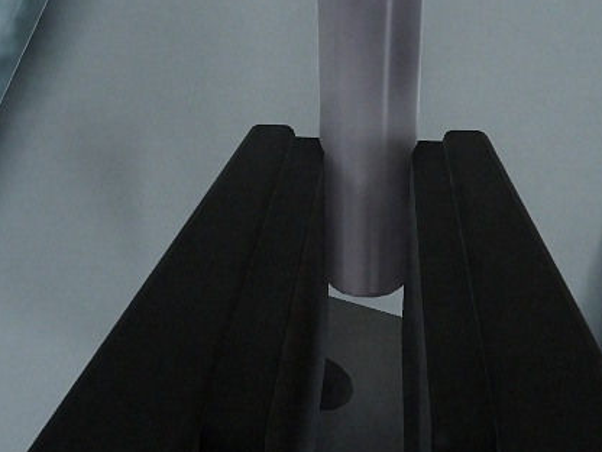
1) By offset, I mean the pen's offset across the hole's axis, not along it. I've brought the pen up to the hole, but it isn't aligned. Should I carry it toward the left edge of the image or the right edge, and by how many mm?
The left edge, 2.4 mm
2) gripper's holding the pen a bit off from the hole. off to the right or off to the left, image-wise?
to the right
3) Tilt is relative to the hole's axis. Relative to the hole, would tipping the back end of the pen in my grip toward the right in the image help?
Yes
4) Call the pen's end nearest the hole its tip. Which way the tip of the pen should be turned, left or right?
It should be turned to the left.
